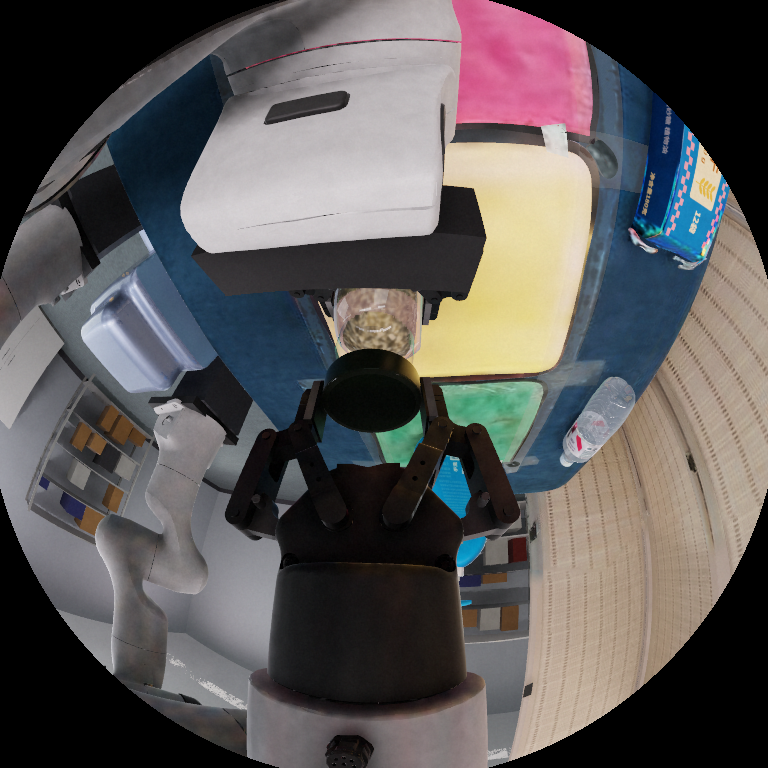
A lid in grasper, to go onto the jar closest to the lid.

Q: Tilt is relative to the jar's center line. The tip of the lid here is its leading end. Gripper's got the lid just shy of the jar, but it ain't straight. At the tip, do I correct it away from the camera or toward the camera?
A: Toward
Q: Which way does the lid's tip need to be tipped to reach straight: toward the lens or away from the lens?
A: Toward the lens, by 4°.
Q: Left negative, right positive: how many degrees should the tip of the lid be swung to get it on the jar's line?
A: 5°
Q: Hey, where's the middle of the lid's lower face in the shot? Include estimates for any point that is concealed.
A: x=372, y=385
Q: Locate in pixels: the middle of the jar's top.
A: x=375, y=347
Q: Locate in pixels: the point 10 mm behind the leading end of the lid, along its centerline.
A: x=371, y=396
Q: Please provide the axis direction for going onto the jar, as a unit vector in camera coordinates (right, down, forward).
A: [0.09, -0.76, 0.64]
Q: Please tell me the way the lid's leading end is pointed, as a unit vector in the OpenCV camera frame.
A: [-0.01, -0.72, 0.69]
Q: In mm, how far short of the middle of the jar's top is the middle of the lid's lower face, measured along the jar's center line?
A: 38.3 mm
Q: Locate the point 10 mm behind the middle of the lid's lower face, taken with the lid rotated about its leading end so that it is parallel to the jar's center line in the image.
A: x=370, y=396
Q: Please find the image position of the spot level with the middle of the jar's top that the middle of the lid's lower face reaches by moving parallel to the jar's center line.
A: x=378, y=347
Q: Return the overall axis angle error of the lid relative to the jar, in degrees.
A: 7
